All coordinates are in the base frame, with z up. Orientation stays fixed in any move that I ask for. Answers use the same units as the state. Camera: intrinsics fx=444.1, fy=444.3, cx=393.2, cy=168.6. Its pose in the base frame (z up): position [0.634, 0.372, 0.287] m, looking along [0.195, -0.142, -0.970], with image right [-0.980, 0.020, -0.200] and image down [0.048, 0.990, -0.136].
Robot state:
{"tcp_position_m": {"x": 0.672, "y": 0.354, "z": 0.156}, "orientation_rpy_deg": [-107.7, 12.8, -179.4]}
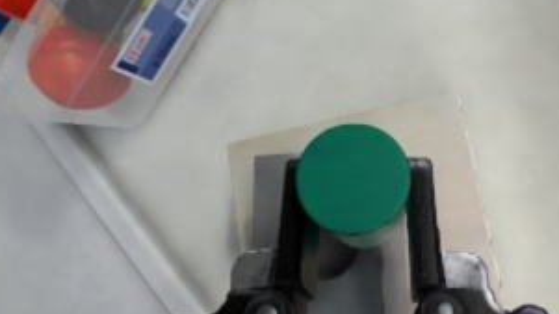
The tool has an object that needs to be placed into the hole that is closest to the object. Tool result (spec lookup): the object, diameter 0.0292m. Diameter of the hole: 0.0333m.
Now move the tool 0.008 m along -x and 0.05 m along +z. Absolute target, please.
{"x": 0.664, "y": 0.354, "z": 0.206}
